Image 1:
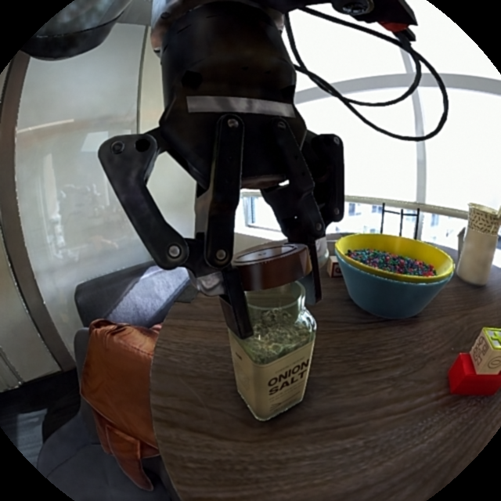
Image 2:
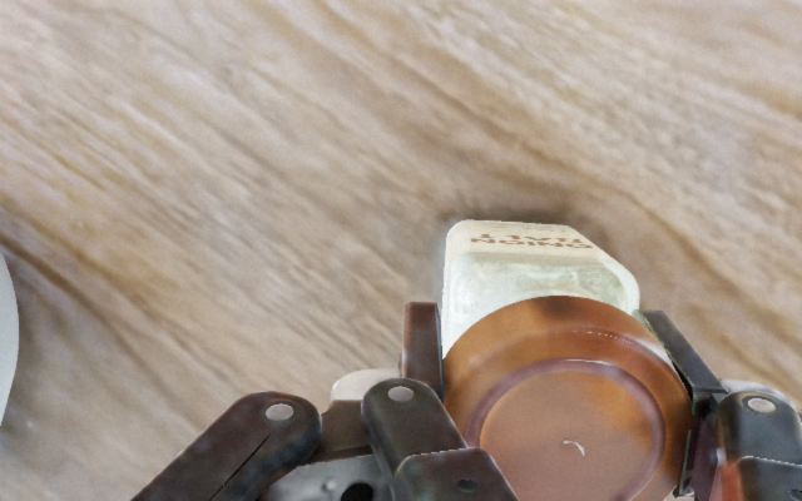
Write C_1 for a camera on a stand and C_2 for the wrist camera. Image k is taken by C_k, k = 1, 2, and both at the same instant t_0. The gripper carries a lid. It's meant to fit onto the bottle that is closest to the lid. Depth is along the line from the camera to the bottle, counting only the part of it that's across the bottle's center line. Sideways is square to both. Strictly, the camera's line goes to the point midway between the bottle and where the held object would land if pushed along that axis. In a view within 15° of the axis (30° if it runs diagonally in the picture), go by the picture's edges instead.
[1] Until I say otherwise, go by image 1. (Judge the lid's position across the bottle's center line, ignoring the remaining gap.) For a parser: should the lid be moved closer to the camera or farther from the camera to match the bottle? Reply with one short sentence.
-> It should be moved closer to the camera.
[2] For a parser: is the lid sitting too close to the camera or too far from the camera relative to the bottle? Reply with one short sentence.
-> It is too far from the camera.
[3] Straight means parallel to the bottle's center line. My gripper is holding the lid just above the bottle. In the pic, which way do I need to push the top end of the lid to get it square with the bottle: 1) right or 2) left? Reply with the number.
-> 1
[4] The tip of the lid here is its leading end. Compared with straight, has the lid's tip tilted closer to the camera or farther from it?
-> Closer to the camera.
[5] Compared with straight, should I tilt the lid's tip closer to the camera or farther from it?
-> Farther from the camera.
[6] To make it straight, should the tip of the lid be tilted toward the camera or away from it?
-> The tip should be tilted 10.4° away from the camera.
